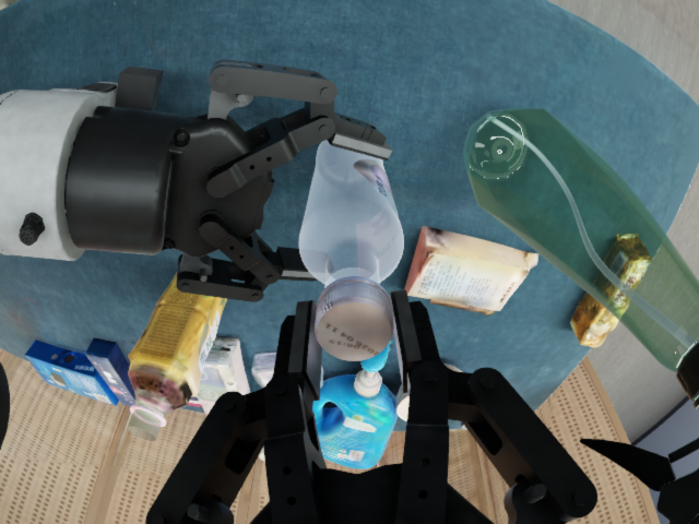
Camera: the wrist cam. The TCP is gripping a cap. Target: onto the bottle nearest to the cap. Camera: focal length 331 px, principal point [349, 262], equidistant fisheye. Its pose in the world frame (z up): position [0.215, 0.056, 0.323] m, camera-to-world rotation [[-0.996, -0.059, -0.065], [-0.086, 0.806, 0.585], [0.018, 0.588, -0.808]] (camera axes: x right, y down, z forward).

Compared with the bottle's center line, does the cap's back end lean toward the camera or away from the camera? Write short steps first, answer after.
Leading end at [354, 309]
10 mm back along its center line: [354, 322]
If it were straight, that would be at [355, 325]
The difference has a component of 3.2 px toward the camera
At about 1.63 px/mm, that's 3.2 / 1.63 = 2.0 mm
Its back end leans asin(2.0 / 10) = 12° that way, so its leading end points away from the camera
Final answer: Toward

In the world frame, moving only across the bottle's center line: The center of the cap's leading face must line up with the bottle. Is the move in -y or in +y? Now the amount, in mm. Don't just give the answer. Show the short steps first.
Move right ≈ -0.4 mm, along [-0.99, -0.12, 0.00]
Move away from the camera ≈ -4.9 mm, along [-0.12, 0.99, 0.00]
y: -0.4 × -0.12 + -4.9 × 0.99 = -4.8 mm
Final answer: -y, 4.8 mm

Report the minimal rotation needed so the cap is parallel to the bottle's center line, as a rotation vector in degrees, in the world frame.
[-11, -2, 0]

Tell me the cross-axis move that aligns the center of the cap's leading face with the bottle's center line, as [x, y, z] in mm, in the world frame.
[1.0, -4.8, 0.0]

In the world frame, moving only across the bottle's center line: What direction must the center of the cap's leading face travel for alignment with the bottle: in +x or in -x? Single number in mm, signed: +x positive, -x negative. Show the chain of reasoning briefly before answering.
Move right ≈ -0.4 mm, along [-0.99, -0.12, 0.00]
Move away from the camera ≈ -4.9 mm, along [-0.12, 0.99, 0.00]
x: -0.4 × -0.99 + -4.9 × -0.12 = 1.0 mm
Final answer: 1.0

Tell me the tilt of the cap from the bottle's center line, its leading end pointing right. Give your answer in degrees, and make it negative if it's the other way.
1

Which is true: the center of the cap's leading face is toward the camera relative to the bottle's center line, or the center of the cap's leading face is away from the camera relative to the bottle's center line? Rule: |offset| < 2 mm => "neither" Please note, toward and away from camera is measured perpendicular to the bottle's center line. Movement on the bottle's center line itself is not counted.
Away
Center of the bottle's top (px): [352, 289]
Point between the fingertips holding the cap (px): [354, 320]
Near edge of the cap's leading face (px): [353, 275]
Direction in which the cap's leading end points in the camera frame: [0.01, -0.42, 0.91]
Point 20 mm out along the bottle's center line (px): [353, 321]
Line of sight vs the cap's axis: 33°
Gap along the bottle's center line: 7.7 mm
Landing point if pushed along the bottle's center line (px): [353, 297]
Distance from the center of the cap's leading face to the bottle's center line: 4.9 mm
